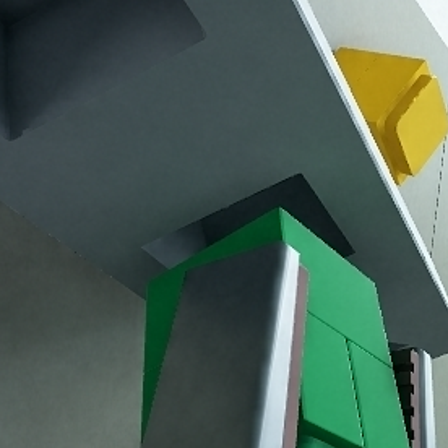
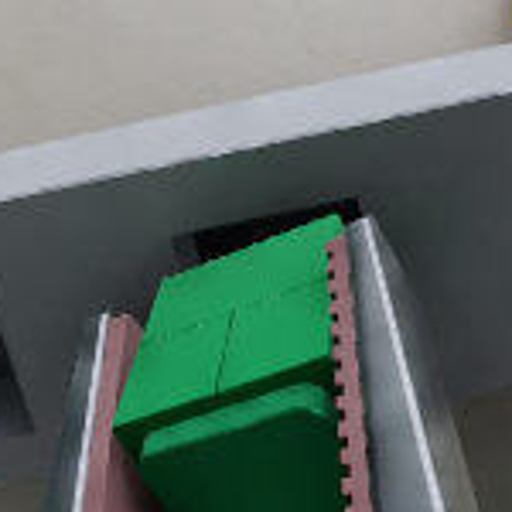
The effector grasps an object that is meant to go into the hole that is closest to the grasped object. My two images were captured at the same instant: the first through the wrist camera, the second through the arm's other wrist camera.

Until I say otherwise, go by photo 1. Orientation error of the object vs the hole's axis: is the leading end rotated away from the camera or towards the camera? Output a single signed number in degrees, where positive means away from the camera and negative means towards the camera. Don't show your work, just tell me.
5

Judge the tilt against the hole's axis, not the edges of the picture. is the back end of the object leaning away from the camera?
no

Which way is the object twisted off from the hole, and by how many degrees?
Counterclockwise, 13°

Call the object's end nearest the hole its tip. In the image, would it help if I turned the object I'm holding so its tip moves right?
No

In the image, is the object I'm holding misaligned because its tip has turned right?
Yes
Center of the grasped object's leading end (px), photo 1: [263, 283]
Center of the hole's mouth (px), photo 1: [256, 250]
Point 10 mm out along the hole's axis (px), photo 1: [267, 292]
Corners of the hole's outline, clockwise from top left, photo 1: [140, 246], [300, 171], [355, 252], [221, 311]
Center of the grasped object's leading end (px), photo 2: [290, 324]
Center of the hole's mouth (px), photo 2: [286, 303]
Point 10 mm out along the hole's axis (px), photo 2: [288, 329]
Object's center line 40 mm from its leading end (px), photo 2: [268, 488]
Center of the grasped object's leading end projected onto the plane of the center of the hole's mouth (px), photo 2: [288, 305]
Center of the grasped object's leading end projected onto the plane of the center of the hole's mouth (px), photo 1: [255, 251]

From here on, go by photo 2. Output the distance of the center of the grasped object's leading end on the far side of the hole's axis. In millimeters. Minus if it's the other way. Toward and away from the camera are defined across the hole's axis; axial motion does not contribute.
0.3
